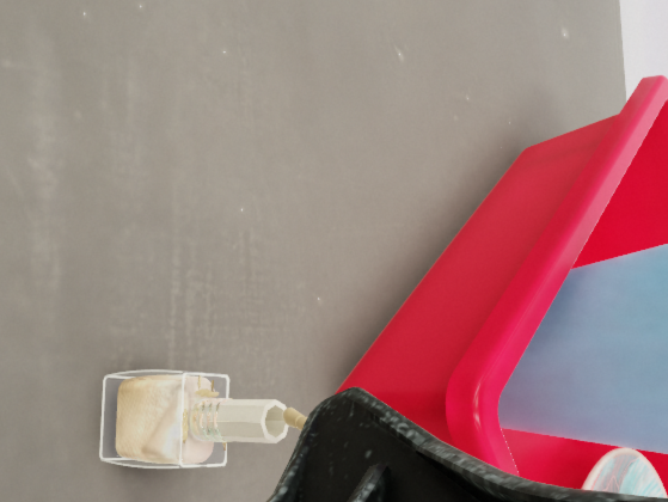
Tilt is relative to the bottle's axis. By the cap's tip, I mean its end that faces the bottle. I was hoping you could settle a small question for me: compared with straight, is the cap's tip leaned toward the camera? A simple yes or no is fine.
No
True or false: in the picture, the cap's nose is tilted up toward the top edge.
True
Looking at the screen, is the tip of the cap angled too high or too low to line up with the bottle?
Too high
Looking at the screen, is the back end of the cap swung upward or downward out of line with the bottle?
downward
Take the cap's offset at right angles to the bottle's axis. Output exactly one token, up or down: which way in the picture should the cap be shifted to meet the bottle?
down
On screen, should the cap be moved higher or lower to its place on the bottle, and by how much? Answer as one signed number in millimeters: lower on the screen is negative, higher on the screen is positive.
-2.0 mm
